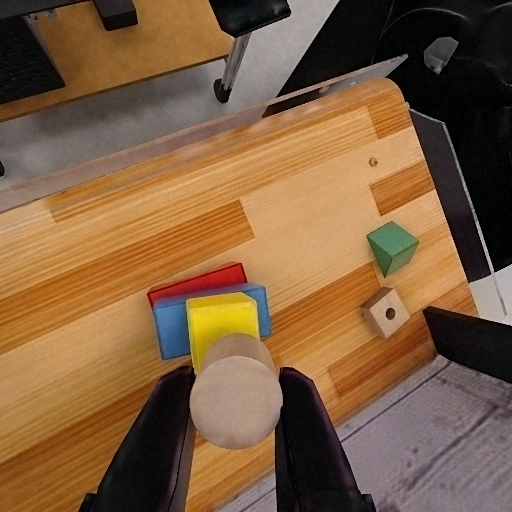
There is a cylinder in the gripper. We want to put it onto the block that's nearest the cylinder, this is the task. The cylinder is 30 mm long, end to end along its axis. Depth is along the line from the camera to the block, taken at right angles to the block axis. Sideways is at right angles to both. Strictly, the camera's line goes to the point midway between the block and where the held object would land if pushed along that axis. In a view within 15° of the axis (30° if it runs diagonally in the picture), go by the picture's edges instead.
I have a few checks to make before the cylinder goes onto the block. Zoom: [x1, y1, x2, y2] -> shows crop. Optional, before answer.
[160, 280, 380, 500]
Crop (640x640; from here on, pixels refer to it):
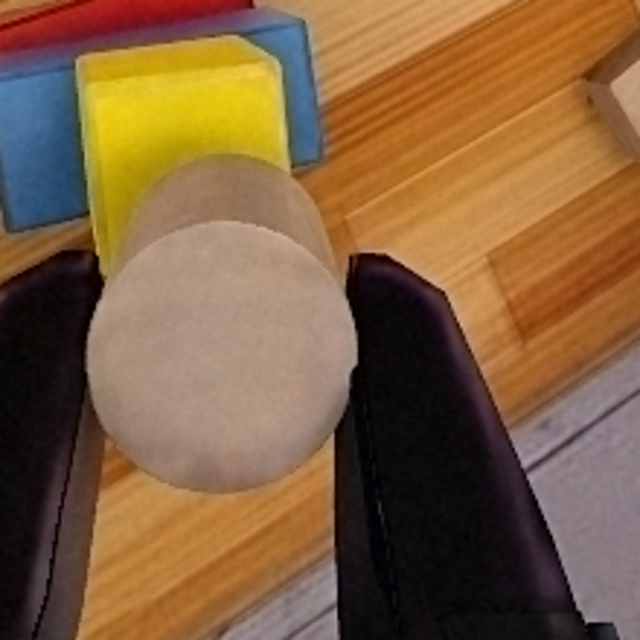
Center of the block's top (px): (194, 167)
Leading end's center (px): (225, 254)
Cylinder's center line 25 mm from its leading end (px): (223, 337)
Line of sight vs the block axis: 19°
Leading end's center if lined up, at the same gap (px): (207, 188)
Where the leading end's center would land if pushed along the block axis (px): (211, 227)
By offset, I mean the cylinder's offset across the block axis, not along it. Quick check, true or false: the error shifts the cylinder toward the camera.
False
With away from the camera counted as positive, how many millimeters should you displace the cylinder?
-9 mm
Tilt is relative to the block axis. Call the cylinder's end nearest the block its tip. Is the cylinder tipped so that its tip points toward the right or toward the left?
Its tip points toward the right.
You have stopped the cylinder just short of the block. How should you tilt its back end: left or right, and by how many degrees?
Right, 10°
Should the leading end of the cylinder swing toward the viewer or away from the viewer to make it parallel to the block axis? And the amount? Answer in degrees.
Toward, 8°
